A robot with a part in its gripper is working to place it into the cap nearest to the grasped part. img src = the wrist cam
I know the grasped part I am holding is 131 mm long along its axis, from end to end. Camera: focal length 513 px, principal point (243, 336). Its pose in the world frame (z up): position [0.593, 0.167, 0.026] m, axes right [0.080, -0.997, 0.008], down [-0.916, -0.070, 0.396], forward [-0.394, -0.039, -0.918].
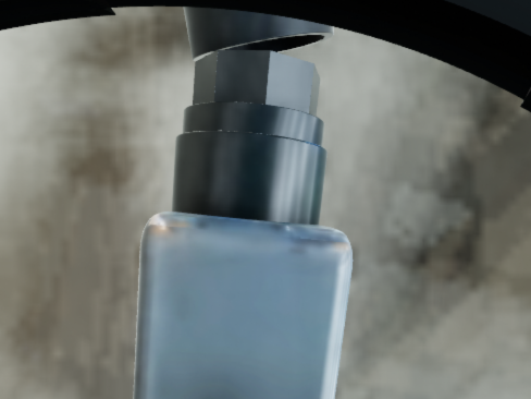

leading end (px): (258, 70)
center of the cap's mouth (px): (262, 48)
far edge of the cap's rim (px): (263, 54)
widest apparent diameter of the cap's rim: 125 px
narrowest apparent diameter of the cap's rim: 14 px
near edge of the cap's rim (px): (262, 41)
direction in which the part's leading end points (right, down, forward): [0.09, -0.97, -0.22]
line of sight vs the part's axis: 75 degrees
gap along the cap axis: 4.7 mm
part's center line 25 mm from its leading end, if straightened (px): (275, 198)
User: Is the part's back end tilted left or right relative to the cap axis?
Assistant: left
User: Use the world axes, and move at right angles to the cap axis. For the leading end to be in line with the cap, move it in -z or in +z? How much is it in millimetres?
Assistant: 10.9 mm -z
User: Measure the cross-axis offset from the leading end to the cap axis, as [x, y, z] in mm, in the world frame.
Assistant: [0.4, -1.8, -10.9]
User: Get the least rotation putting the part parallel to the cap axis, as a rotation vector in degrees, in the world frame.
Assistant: [3, -11, 14]
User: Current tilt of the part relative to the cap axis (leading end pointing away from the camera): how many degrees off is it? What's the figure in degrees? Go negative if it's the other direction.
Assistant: 12
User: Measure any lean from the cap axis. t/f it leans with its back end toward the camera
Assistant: true
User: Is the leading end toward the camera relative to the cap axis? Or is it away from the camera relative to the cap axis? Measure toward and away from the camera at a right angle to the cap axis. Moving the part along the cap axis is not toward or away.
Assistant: toward
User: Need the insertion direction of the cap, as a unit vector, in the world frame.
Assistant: [0.97, 0.23, 0.00]
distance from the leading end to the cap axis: 11.0 mm
